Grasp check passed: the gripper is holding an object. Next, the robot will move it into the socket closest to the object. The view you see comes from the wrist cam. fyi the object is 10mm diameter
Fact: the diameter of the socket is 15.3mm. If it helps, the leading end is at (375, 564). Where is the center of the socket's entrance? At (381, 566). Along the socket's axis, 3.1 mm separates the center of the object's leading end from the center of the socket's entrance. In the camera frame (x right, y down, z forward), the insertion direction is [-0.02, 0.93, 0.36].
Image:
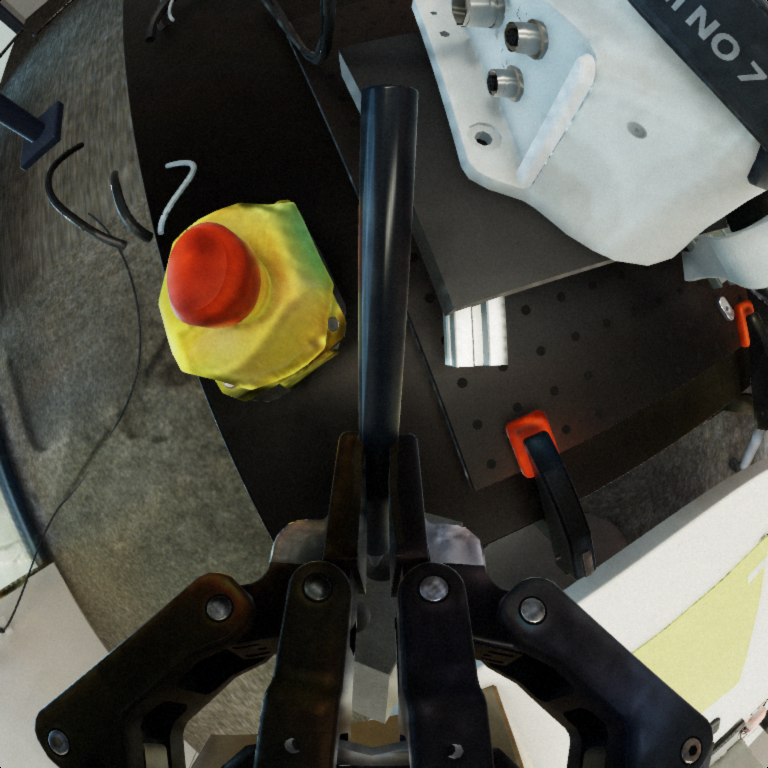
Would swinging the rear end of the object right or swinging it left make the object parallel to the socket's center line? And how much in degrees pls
1° left
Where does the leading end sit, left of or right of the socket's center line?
Left
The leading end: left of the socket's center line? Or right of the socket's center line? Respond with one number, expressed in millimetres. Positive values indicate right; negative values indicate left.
-2
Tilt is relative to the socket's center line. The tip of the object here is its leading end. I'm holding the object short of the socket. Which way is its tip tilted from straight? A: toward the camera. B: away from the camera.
B
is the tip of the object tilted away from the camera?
yes
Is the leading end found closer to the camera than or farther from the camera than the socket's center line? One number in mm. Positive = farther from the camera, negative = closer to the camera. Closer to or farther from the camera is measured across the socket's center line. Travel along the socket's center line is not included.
-2
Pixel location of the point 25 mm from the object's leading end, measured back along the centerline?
(376, 528)
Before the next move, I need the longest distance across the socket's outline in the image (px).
40
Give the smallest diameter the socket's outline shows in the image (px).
29
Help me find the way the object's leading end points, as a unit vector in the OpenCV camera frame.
[-0.03, 0.84, 0.55]
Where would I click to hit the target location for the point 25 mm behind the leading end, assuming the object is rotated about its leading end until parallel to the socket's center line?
(375, 516)
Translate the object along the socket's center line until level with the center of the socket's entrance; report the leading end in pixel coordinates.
(375, 569)
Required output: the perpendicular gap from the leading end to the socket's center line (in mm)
3
